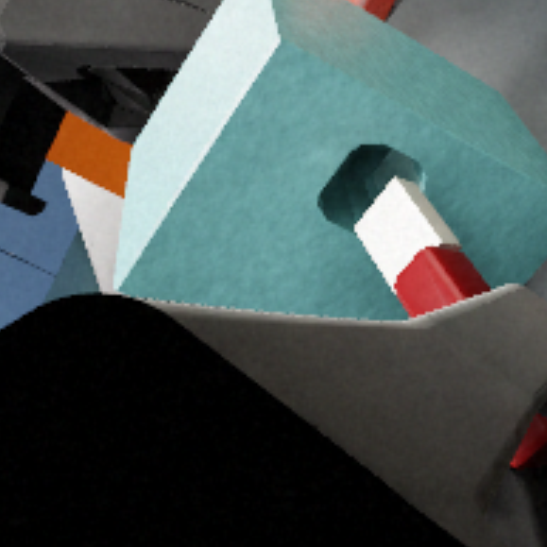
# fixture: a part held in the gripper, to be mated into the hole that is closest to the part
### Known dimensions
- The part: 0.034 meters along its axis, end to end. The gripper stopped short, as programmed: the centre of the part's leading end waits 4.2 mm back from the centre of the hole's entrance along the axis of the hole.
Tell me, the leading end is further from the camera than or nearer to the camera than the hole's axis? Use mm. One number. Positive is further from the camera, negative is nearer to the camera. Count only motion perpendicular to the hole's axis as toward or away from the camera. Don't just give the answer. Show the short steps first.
Leading end at x=384, y=205, hole at x=372, y=191
Gap along the axis ≈ 4.2 mm
Pushed straight in, it lands at x=376, y=185
Its miss has a component of 4.4 px nearer to the camera
Scale that way ≈ 7.06 px/mm
Offset = 4.4 / 7.06 = 0.6 mm
So: -0.6

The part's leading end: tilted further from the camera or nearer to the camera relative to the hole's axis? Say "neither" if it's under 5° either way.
Nearer

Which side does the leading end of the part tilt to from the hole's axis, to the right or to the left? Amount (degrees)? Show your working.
Leading end at x=384, y=205
30 mm back along its center line: x=532, y=418
If it were straight, that would be at x=458, y=402
The difference has a component of 67.5 px to the right
At about 11.63 px/mm, that's 67.5 / 11.63 = 5.8 mm
Its rear end leans asin(5.8 / 30) = 11° that way, so its leading end points to the left
So: Left, 11°

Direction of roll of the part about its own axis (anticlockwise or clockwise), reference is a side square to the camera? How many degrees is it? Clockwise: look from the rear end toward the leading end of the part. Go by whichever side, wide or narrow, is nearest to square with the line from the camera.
Anticlockwise, 28°

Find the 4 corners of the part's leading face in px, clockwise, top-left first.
x=394, y=175, x=415, y=182, x=374, y=233, x=352, y=228

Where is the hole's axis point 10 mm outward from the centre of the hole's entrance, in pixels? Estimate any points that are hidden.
x=390, y=242

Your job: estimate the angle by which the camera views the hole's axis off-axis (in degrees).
35°
